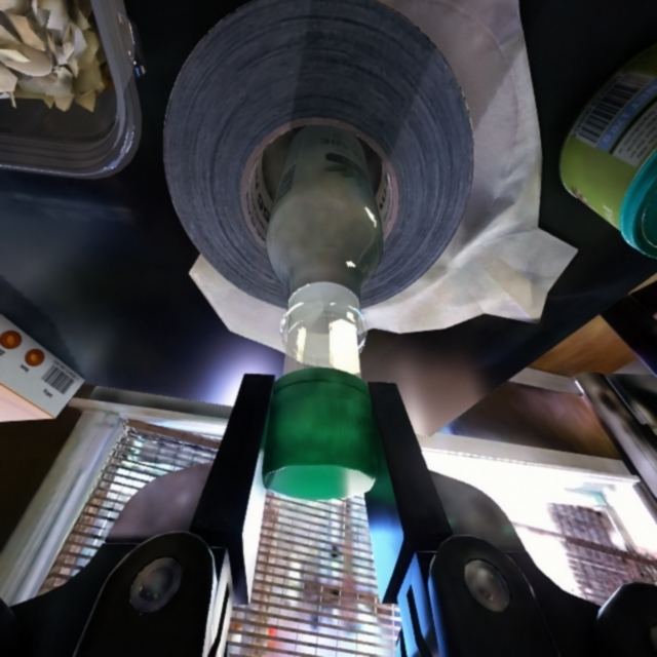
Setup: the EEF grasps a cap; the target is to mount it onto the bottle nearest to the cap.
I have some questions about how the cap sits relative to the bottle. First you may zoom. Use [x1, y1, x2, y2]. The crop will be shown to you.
[190, 350, 400, 560]
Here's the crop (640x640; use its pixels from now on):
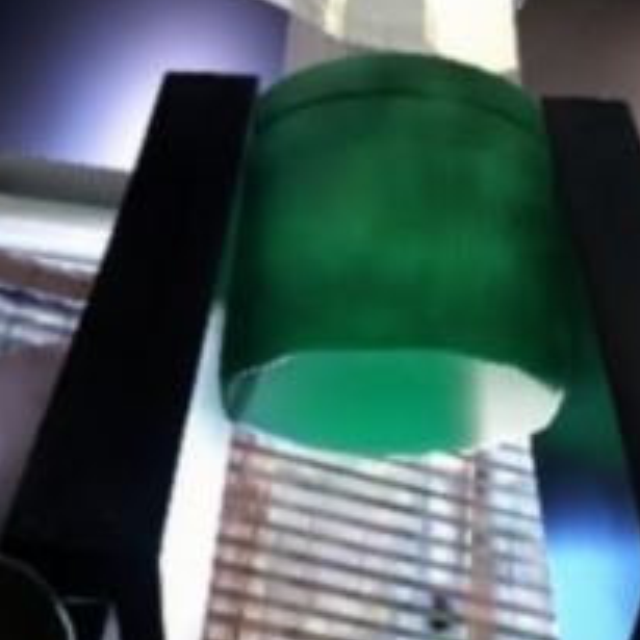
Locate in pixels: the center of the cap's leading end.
(396, 141)
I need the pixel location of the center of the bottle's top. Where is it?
(404, 122)
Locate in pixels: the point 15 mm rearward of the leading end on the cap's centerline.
(392, 324)
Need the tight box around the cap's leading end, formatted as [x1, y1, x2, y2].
[243, 50, 547, 213]
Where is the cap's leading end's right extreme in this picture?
(548, 143)
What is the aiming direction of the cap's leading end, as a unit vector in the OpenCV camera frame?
[0.00, -0.72, 0.69]
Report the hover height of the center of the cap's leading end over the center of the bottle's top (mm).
1.3
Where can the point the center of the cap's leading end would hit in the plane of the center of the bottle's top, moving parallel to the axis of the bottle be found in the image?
(396, 127)
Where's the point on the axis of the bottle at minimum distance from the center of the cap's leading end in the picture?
(404, 136)
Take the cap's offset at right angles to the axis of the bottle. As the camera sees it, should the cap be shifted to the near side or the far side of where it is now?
the near side
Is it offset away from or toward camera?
Away
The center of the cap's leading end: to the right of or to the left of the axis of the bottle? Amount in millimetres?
0.7 mm left
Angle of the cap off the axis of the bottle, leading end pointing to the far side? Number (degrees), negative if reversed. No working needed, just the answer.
1
